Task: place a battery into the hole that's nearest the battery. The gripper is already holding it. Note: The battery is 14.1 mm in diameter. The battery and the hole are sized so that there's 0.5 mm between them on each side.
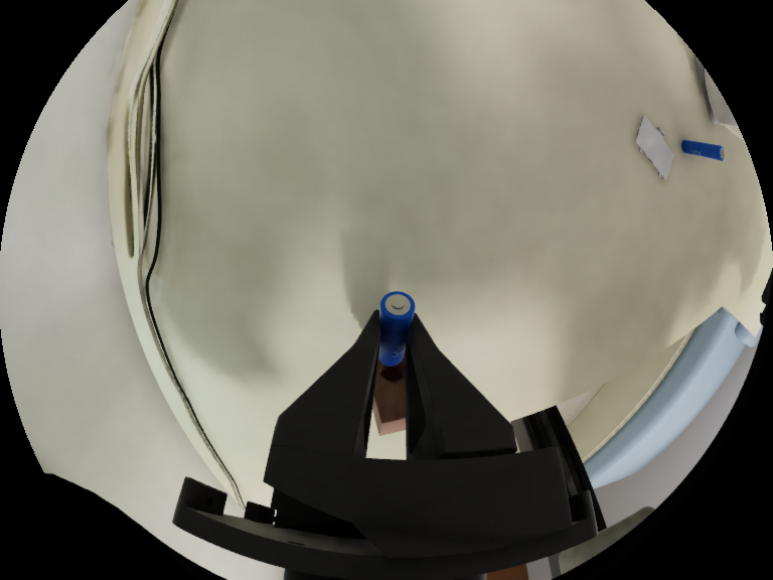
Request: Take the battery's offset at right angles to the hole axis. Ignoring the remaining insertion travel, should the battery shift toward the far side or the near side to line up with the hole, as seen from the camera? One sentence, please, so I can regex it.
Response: It should shift toward the near side.
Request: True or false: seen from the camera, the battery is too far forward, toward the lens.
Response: False
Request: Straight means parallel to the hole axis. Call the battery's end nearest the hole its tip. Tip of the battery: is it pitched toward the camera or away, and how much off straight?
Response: Away, 5°
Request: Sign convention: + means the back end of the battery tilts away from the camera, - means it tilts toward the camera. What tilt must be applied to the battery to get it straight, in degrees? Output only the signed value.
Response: +5
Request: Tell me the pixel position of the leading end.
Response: x=390, y=355
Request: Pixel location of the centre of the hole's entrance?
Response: x=393, y=369
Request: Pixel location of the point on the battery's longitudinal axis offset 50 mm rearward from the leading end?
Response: x=398, y=303
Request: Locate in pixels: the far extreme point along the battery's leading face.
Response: x=392, y=344
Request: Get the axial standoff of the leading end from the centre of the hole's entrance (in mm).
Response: 9.1 mm
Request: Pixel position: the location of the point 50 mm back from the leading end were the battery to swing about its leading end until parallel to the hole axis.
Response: x=398, y=294
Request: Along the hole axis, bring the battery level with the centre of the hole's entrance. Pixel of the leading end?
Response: x=389, y=362
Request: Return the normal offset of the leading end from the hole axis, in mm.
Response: 4.9 mm
